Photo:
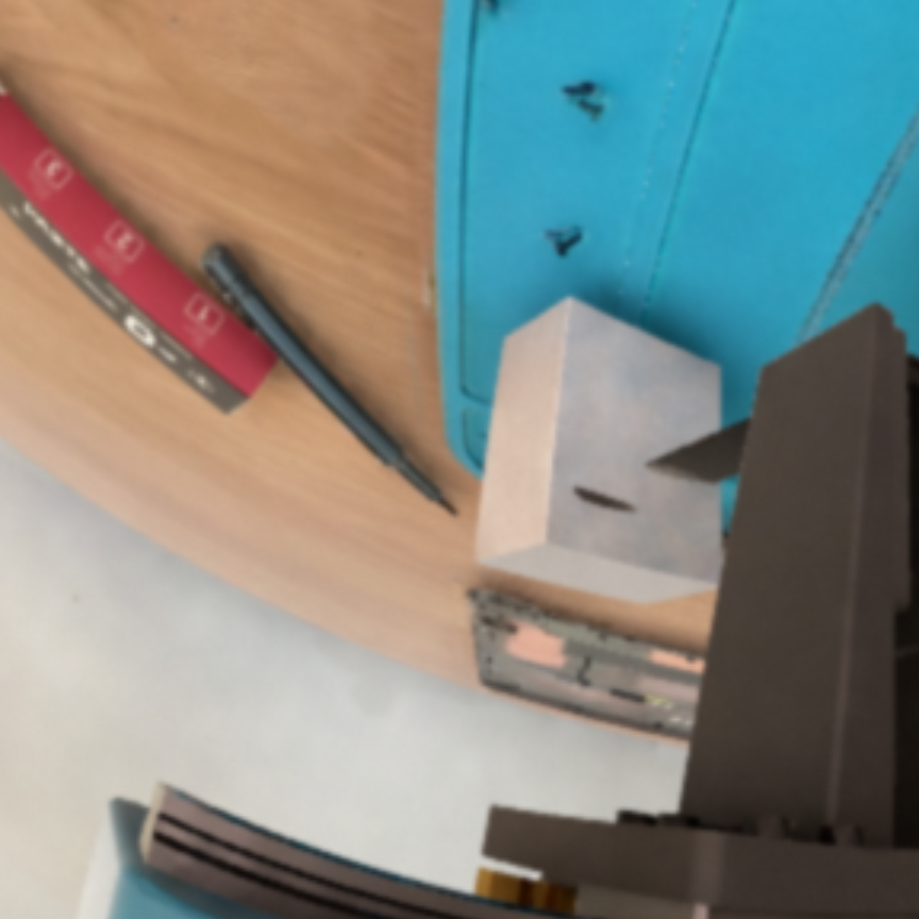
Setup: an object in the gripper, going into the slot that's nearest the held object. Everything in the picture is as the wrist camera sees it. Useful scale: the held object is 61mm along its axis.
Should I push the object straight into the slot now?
Not yet. Tilt the object's rear end 5 degrees further from the camera, pivoting on its leading end. Shift the object 2 mm further from the camera. Then slide it straight in.
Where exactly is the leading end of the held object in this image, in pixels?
[676, 476]
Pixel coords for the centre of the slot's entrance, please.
[605, 501]
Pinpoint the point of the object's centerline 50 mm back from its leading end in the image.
[872, 393]
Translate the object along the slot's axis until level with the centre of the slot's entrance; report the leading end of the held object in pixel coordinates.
[598, 503]
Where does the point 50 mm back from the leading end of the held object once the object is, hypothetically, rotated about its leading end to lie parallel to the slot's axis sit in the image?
[889, 391]
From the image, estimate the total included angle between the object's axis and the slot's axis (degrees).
5 degrees
